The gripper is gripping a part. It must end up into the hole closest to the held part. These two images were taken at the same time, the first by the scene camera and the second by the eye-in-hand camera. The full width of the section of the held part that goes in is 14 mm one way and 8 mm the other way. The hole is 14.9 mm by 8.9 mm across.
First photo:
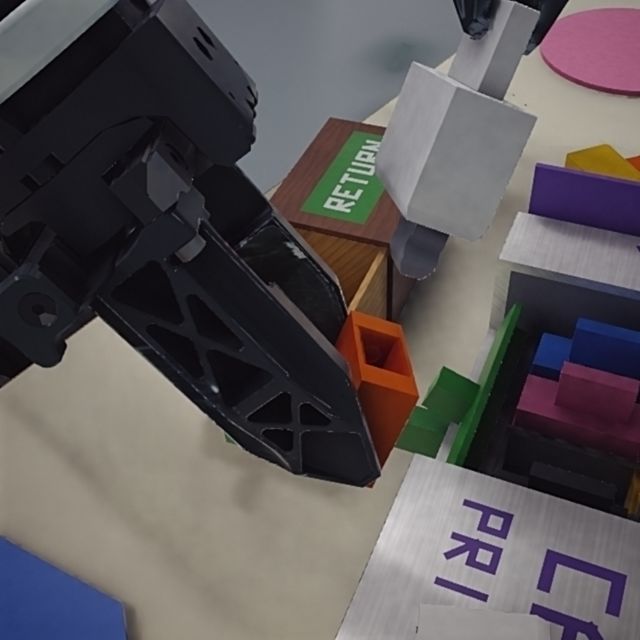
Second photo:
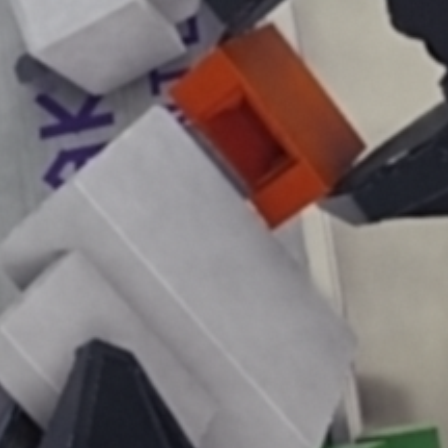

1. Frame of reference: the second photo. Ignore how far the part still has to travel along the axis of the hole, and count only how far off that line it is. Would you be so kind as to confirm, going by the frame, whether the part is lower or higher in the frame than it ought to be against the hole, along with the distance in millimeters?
Higher, 3 mm
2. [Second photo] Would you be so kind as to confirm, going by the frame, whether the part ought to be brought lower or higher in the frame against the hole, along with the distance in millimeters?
Lower, 3 mm
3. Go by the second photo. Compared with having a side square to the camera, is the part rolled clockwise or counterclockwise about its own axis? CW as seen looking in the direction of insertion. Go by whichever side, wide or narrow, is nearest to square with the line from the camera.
clockwise
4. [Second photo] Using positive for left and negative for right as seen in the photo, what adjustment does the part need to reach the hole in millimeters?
+3 mm
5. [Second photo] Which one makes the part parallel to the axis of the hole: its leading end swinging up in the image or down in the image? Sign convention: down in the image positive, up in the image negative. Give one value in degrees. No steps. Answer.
4.1
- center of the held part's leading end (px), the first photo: (405, 268)
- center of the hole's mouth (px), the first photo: (382, 351)
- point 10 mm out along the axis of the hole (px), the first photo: (400, 316)
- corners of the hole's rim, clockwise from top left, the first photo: (359, 327), (397, 340), (407, 375), (366, 363)
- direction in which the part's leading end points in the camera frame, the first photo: [-0.34, 0.88, 0.33]
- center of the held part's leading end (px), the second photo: (211, 166)
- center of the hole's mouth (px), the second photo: (246, 139)
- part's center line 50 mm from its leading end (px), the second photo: (66, 341)
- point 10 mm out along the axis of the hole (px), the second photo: (224, 156)
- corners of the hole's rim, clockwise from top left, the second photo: (198, 119), (238, 87), (294, 160), (253, 190)
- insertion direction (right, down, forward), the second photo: [0.47, -0.28, 0.84]
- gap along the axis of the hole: 22 mm
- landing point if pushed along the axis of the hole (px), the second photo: (260, 127)
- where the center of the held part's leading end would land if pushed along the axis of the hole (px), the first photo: (368, 346)
